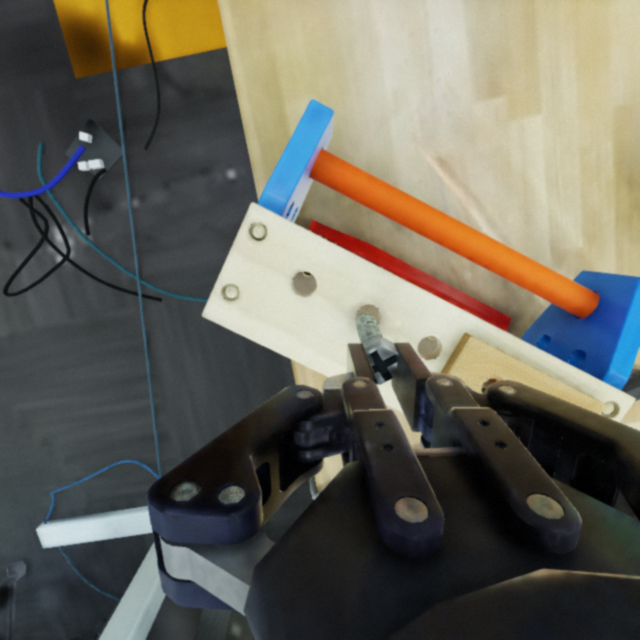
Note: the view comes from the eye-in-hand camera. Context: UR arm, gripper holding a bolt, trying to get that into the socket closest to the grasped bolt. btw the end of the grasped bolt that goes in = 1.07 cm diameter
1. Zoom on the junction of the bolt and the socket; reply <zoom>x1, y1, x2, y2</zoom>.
<zoom>310, 280, 410, 380</zoom>
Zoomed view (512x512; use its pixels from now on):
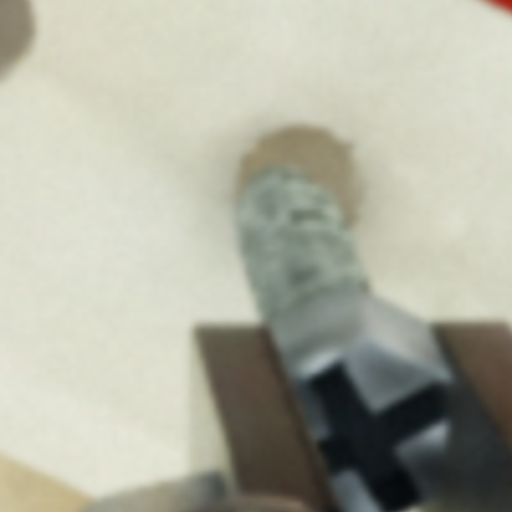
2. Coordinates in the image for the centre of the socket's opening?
(300, 188)
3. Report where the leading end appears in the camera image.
(276, 192)
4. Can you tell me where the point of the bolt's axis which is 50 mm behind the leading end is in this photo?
(359, 433)
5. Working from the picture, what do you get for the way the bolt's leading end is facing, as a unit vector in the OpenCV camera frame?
[-0.04, -0.41, 0.91]
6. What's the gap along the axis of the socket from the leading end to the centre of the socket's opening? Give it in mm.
Unclear when looking along the axis: about 0 to 16 mm. A look from the side would help.
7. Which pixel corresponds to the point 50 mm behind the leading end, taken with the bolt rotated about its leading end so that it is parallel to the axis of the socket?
(336, 315)
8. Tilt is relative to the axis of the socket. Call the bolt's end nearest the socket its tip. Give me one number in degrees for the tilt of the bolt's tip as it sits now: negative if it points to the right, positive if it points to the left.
+3°
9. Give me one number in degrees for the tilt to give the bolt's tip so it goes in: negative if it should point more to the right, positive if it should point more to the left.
-3°
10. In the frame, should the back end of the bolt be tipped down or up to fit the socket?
up
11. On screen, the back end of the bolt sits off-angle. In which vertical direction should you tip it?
Up
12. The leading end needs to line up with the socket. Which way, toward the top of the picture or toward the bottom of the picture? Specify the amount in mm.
down, 0.8 mm
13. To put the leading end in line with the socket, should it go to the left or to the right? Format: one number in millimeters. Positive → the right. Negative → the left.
3.2
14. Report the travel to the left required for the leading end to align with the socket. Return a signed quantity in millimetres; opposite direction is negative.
-3.2
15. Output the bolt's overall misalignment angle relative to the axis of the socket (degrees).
12°
